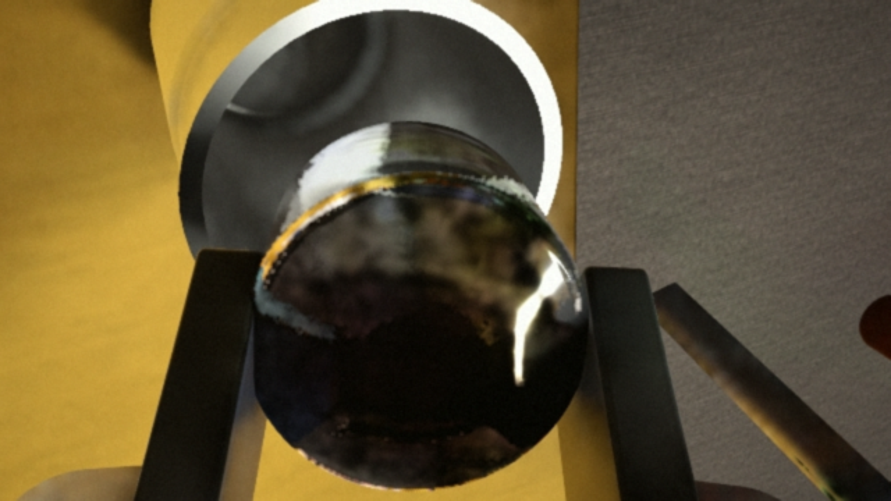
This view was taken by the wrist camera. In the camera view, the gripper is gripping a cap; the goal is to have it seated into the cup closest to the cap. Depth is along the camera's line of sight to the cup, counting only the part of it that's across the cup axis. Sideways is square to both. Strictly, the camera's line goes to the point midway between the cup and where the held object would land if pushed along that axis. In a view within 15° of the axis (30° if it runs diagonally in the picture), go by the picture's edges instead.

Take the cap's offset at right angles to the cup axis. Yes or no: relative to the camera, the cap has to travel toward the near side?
Yes
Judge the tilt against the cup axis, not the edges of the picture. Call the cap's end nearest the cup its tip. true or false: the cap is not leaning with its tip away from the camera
false
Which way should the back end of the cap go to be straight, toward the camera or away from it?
Away from the camera, by 17.7°.
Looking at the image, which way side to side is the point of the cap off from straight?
Right
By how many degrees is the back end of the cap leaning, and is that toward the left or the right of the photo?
8.0°, toward the left.
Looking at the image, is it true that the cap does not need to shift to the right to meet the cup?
No
